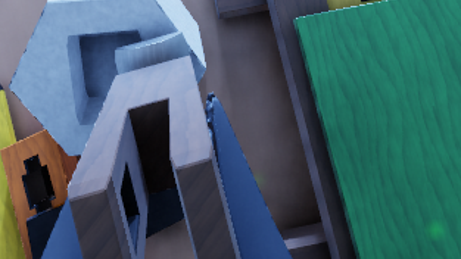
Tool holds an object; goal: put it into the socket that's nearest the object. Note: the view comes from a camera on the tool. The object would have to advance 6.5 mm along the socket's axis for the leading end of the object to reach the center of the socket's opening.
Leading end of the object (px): x=161, y=87
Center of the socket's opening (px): x=108, y=78
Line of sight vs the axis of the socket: 31.4°
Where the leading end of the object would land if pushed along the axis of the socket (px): x=161, y=77
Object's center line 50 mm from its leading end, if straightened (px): x=159, y=202
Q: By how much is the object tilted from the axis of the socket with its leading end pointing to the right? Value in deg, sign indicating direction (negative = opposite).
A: 2.1
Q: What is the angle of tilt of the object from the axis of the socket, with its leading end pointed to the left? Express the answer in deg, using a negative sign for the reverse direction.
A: -2.1
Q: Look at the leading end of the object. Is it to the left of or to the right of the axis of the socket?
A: Right
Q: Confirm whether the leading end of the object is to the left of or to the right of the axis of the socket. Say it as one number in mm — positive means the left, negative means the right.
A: -19.7
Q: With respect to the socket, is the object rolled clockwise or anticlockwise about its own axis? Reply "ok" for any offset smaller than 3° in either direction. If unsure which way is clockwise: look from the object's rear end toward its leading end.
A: Anticlockwise
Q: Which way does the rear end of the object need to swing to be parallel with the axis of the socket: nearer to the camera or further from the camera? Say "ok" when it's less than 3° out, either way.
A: Further
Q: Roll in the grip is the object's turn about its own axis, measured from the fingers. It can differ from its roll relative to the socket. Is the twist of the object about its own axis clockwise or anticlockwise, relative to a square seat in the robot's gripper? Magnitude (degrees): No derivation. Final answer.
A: Anticlockwise, 12.9°
